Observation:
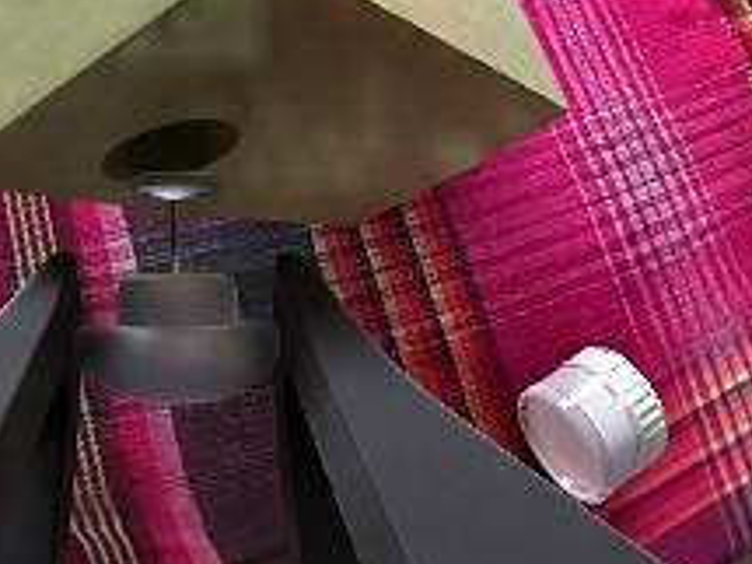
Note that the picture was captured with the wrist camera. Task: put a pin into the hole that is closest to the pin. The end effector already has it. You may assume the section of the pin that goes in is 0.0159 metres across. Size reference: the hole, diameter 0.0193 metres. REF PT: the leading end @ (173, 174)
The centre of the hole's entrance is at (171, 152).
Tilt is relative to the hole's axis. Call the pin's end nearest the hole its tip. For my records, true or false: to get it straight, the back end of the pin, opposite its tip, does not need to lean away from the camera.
True
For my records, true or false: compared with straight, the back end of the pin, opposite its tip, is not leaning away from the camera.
False
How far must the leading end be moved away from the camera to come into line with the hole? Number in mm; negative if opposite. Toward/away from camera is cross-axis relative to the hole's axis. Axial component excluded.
0.6
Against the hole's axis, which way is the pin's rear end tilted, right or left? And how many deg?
Left, 14 degrees
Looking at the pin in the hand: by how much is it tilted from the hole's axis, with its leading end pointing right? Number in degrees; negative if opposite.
14
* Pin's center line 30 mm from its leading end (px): (179, 401)
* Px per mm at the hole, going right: 7.4
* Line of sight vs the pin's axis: 82 degrees
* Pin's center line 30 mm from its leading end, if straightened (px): (235, 394)
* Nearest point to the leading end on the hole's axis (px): (177, 174)
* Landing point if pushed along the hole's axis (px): (167, 152)
